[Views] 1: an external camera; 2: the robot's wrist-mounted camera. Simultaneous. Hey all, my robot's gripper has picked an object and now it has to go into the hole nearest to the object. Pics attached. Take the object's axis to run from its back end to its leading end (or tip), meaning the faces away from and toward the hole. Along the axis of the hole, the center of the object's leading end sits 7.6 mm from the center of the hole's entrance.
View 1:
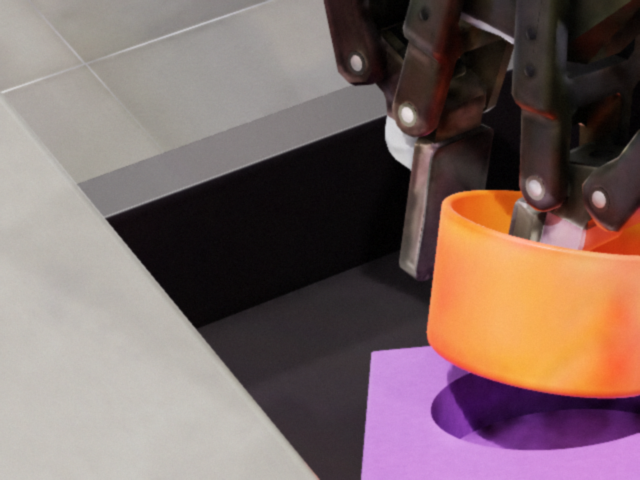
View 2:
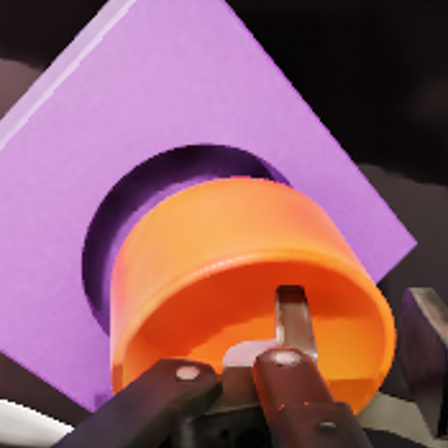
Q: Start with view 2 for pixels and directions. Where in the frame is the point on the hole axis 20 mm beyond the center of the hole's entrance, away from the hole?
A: (226, 293)
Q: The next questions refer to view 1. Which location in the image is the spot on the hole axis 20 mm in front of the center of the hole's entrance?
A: (550, 318)
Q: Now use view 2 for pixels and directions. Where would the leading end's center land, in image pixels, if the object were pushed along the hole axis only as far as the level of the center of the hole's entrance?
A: (219, 268)
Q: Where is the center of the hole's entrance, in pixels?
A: (202, 264)
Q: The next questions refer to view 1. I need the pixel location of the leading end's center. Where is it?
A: (545, 362)
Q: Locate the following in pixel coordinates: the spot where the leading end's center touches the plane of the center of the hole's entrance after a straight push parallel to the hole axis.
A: (548, 392)
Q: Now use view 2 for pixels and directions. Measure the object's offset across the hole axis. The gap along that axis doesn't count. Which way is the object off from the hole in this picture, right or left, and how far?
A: Right, 4.5 mm
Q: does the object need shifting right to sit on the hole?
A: no
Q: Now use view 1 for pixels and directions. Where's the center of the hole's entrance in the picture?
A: (558, 398)
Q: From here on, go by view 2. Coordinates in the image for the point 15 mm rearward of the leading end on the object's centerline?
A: (239, 316)
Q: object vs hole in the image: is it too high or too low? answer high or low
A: low
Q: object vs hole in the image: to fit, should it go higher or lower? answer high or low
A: high
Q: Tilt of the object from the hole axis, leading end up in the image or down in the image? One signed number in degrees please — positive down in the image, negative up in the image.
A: -14
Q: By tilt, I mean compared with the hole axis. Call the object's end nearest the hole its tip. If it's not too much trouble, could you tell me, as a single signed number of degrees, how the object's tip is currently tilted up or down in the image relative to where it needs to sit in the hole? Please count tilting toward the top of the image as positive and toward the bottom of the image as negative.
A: +14°
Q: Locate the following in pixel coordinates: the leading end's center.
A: (228, 278)
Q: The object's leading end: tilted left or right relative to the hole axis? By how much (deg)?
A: 7 degrees right
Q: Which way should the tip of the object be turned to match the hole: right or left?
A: Left
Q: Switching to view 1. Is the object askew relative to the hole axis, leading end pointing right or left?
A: left
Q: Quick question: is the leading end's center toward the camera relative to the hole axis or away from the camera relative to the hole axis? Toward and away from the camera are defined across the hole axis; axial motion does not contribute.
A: away
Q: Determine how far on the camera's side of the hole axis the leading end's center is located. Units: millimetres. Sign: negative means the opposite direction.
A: -4.2
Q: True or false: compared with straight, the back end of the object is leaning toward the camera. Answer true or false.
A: false
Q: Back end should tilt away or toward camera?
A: toward
